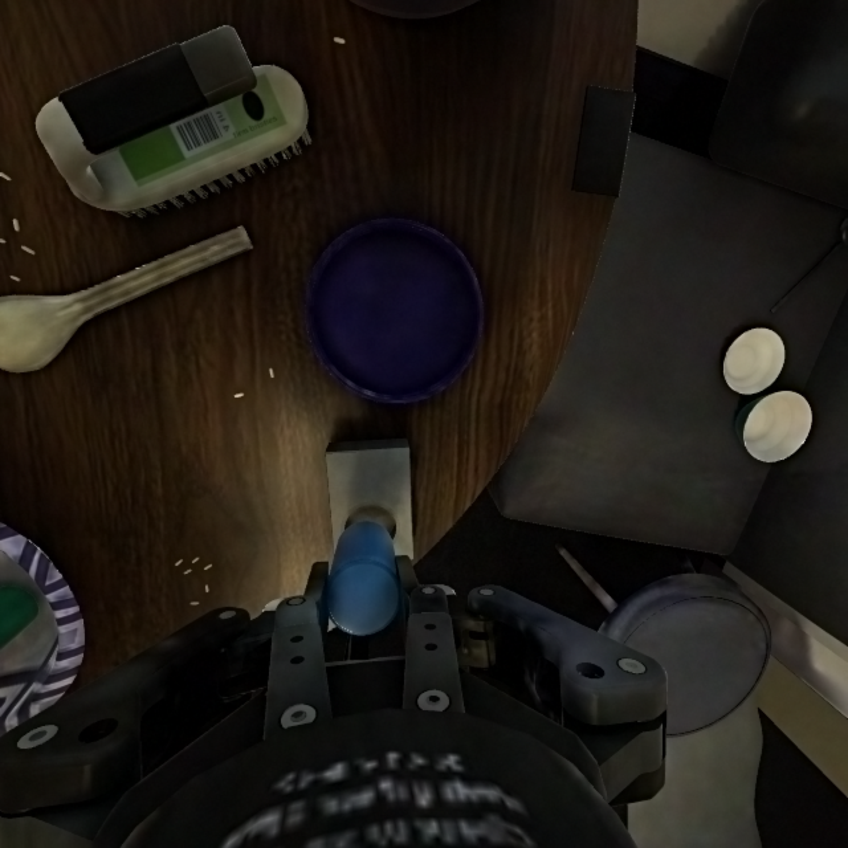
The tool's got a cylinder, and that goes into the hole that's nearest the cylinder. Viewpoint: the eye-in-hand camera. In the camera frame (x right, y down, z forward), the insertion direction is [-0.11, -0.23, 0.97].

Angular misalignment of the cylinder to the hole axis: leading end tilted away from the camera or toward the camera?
Away
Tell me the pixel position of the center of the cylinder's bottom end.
(365, 548)
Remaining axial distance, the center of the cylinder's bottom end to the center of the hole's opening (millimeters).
25.7 mm
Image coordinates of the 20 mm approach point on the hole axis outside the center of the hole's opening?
(370, 546)
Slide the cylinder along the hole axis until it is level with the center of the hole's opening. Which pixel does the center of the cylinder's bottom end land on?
(366, 525)
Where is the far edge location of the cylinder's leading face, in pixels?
(364, 576)
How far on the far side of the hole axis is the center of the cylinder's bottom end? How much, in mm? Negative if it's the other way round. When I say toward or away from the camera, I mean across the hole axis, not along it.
-2.3
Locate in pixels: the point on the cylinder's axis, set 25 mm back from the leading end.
(364, 565)
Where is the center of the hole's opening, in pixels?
(370, 529)
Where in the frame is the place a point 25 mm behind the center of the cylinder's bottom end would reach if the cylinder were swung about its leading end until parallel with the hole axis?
(363, 576)
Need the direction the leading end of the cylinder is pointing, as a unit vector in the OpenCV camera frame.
[-0.13, -0.02, 0.99]
